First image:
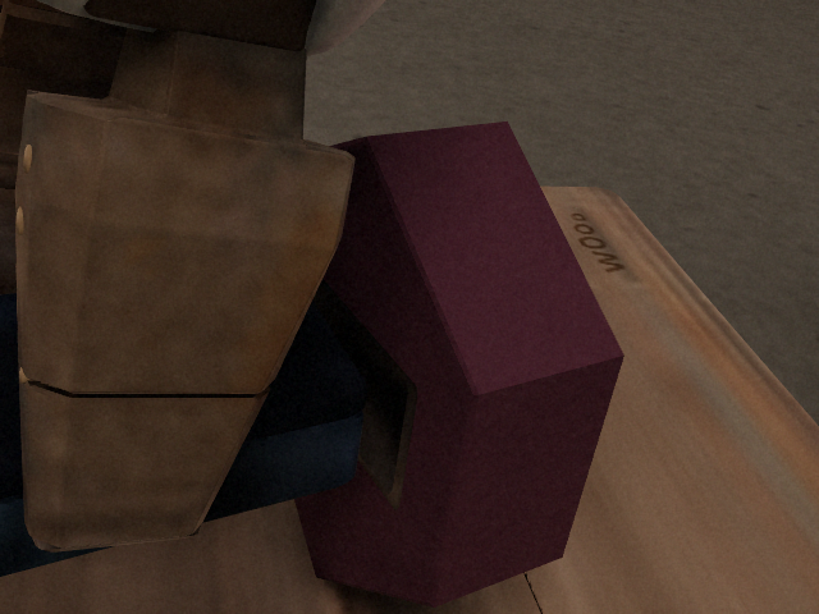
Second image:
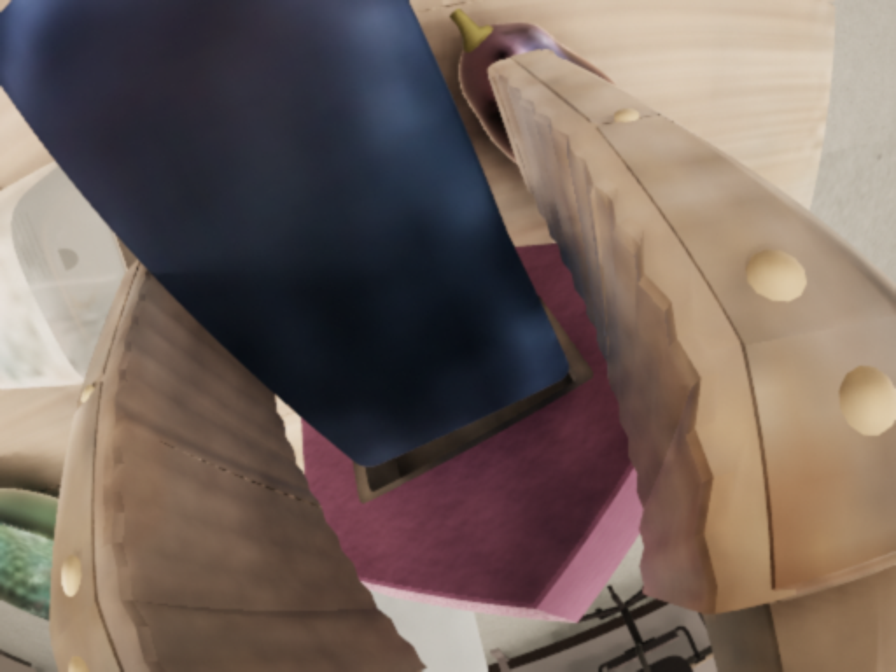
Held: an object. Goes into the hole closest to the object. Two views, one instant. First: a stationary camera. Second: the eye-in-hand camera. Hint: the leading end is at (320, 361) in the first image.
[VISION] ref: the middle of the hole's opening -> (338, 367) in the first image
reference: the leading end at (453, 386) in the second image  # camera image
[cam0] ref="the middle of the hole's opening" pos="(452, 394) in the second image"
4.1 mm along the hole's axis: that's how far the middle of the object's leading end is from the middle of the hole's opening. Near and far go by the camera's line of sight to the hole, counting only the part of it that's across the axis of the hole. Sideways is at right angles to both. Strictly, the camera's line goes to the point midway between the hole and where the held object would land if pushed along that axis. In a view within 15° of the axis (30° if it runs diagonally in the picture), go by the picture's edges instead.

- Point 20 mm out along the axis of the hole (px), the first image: (264, 384)
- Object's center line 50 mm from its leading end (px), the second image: (355, 242)
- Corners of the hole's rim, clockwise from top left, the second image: (354, 404), (527, 301), (579, 378), (369, 493)
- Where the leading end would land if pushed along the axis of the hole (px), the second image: (460, 394)
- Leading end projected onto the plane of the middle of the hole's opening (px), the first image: (335, 357)
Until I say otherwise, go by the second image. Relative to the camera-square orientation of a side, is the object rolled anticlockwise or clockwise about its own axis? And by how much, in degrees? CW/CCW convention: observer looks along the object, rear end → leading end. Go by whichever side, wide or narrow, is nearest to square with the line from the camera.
Clockwise, 12°
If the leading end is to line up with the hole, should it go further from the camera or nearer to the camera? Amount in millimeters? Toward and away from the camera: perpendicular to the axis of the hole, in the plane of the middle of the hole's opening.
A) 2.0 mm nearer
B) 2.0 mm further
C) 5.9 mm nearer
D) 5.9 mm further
B
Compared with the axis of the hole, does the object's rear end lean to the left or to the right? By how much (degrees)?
Right, 4°
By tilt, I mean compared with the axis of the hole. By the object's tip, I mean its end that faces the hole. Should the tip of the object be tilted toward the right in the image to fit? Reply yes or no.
yes
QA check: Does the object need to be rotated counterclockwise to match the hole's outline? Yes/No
Yes
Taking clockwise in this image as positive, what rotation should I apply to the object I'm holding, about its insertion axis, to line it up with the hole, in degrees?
-2°
